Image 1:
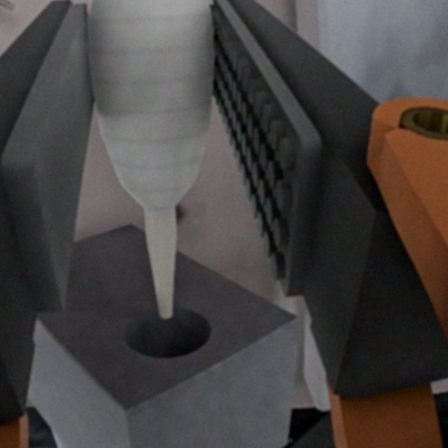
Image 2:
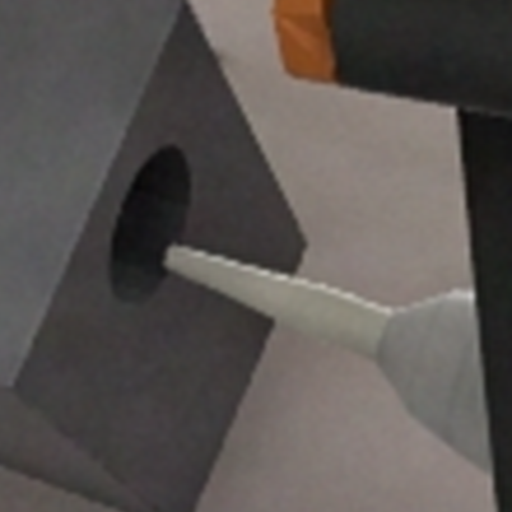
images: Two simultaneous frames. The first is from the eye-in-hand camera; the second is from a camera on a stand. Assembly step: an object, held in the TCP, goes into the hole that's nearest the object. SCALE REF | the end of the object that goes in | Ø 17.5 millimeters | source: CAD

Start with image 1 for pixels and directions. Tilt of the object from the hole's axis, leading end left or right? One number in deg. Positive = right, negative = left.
0

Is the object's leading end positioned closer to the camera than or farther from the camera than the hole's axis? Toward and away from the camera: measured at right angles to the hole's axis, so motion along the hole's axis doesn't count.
Farther

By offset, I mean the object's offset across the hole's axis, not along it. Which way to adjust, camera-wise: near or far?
Near.
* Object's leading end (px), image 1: (165, 315)
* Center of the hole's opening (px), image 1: (167, 331)
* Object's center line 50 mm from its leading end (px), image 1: (154, 101)
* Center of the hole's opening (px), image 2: (151, 228)
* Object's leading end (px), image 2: (170, 256)
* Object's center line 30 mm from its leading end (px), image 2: (403, 343)
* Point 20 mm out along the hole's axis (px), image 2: (307, 286)
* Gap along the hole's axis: 2.5 mm
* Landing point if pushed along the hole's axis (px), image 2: (151, 249)
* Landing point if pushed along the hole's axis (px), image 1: (166, 323)
